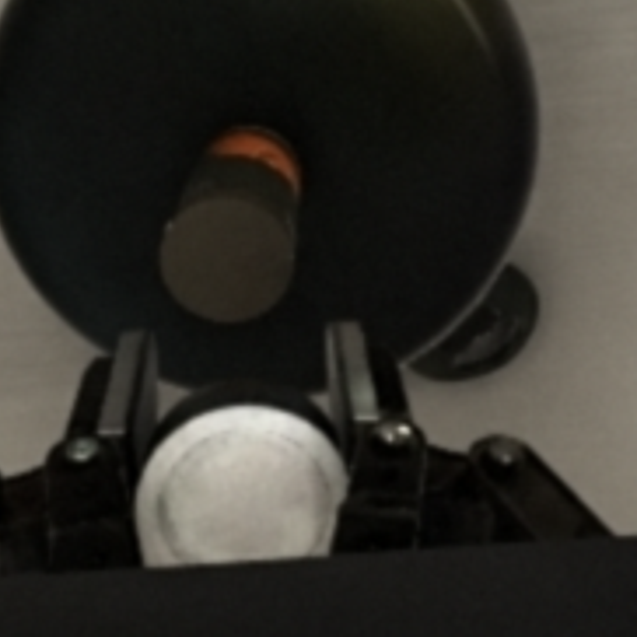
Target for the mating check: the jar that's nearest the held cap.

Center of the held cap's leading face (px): (244, 473)
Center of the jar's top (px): (226, 261)
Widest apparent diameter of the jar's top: 133 px
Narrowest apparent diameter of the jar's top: 123 px
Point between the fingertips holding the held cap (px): (243, 357)
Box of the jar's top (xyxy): [160, 199, 291, 322]
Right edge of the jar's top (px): (293, 273)
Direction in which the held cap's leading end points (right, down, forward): [-0.09, -0.21, 0.97]
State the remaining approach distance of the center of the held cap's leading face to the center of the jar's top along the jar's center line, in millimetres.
Unclear at this size: probably 76 to 105 mm. A closer look would help.
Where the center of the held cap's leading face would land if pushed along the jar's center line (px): (269, 274)
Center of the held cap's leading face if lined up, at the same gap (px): (179, 454)
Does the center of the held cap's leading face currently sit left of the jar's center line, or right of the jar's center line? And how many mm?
Right, 13 mm
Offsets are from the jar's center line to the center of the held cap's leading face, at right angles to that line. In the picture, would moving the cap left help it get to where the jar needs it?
Yes
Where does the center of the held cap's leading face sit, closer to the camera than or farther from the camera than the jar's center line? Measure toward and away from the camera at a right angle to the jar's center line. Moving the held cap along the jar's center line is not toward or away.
Farther
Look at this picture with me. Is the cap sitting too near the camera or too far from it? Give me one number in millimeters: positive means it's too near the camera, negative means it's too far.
-2 mm
